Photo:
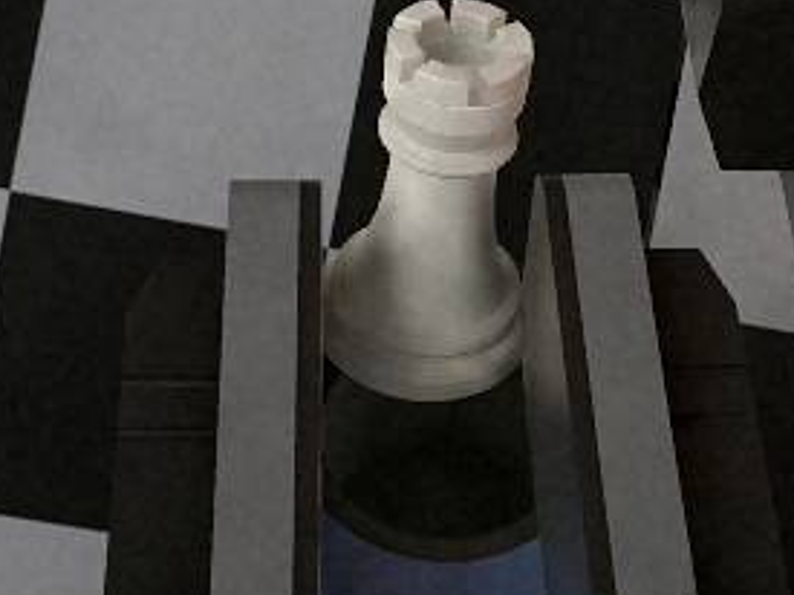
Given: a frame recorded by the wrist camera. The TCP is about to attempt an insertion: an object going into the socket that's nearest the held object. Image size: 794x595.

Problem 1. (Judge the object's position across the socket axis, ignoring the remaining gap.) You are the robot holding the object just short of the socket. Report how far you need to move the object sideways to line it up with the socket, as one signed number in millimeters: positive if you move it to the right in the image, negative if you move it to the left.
+2.7 mm
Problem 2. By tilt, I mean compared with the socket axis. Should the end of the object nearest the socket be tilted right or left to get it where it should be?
right
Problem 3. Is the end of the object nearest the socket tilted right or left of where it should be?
left
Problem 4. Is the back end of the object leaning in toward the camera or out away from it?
away
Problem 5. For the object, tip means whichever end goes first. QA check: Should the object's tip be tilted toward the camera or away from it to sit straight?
The tip should be tilted 9° away from the camera.
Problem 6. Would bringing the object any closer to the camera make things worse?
No
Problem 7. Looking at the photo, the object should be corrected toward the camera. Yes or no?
Yes
